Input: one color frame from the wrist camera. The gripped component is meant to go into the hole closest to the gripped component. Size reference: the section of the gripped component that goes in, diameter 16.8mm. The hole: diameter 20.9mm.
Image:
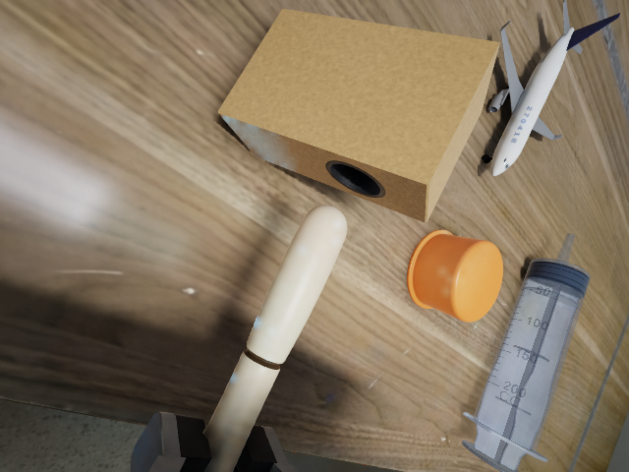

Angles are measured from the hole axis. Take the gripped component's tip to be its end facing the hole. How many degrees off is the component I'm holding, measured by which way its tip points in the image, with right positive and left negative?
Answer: -3°
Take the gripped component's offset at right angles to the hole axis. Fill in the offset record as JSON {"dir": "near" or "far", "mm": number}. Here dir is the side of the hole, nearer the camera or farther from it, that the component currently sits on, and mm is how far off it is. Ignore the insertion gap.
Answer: {"dir": "near", "mm": 5.5}
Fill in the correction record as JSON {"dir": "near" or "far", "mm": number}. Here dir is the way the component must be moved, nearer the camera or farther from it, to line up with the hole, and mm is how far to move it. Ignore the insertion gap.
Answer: {"dir": "far", "mm": 5.5}
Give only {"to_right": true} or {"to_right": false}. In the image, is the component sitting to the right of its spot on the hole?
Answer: {"to_right": false}
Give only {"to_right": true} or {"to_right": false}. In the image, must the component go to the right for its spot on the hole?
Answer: {"to_right": true}
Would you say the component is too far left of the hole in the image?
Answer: Yes
